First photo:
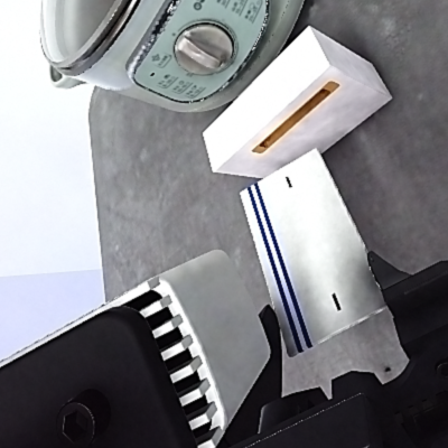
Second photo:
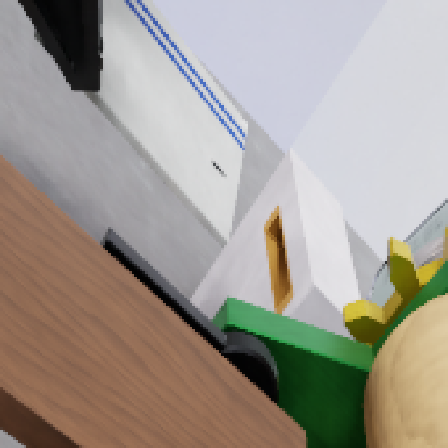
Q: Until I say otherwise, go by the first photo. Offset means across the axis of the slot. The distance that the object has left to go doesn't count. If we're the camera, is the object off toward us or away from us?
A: away from us
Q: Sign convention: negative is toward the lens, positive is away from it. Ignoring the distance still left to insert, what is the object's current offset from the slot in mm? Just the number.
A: 12.8
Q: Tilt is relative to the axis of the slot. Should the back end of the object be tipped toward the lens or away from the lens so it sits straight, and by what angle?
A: Away from the lens, 7.2°
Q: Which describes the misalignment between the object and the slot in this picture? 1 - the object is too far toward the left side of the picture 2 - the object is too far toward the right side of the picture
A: 1
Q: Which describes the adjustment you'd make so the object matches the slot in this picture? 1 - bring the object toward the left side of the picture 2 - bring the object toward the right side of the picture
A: 2
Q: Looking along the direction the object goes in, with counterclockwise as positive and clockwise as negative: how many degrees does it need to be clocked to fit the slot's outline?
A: 21.5°
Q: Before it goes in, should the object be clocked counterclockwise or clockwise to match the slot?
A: counterclockwise
